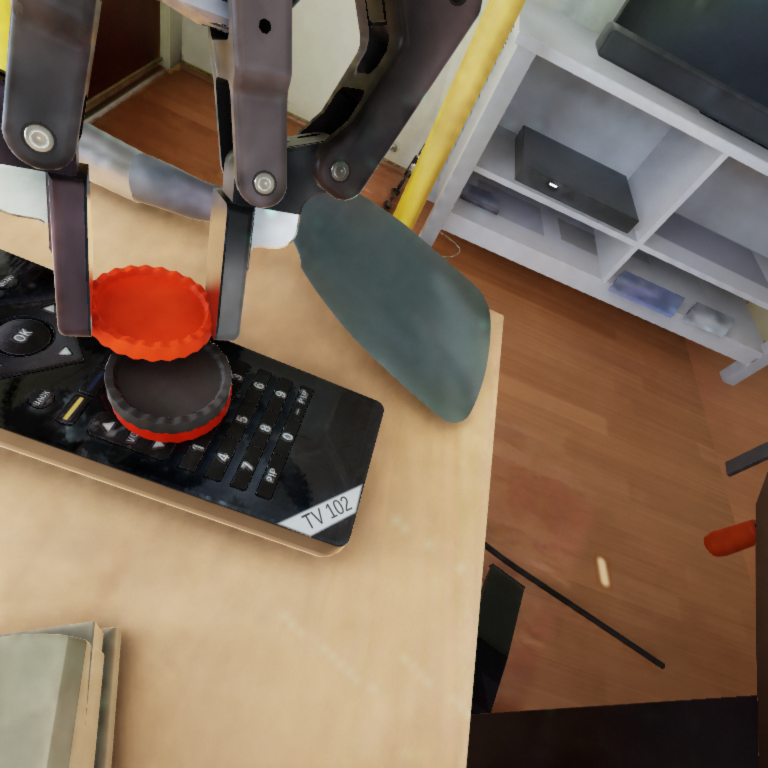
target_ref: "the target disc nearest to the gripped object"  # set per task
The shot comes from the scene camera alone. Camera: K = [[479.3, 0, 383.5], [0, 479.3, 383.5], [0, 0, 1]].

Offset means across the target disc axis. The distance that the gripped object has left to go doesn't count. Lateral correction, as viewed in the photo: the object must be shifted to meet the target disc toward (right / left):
Right

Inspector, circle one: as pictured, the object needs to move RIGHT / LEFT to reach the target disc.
Right

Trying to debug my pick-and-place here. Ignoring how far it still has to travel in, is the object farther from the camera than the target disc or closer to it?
Farther

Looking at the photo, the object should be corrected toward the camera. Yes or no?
Yes

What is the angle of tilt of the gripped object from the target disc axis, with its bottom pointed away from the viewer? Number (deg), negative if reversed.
-5

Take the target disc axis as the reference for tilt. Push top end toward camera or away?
toward
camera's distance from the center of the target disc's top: 14.8 cm
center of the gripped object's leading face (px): (152, 319)
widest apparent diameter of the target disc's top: 128 px
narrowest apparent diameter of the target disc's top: 96 px
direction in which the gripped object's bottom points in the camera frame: [-0.38, 0.62, 0.68]
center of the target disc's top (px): (171, 372)
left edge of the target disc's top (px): (103, 373)
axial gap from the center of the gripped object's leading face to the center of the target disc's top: 4.9 mm
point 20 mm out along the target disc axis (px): (171, 327)
